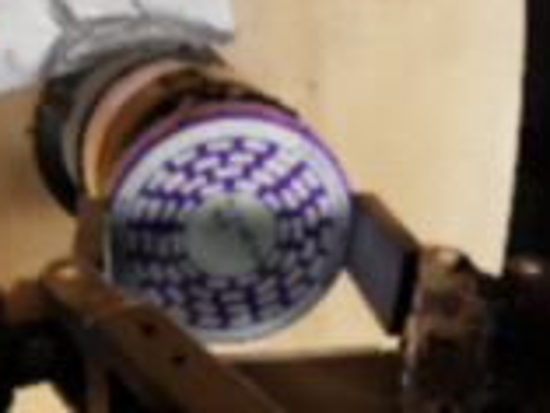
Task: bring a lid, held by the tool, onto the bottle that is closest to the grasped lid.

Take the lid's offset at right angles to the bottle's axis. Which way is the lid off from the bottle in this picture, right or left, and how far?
Left, 7.3 mm
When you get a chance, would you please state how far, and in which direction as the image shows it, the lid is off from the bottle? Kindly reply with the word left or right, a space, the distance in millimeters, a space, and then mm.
left 7.3 mm
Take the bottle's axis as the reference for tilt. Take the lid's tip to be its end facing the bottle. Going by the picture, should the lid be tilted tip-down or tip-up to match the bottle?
tip-down
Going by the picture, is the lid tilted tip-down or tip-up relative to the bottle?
tip-up
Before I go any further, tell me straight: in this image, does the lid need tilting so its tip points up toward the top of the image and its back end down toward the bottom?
No
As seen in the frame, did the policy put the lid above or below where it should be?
Below
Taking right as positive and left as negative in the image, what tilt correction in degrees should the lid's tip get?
-8°
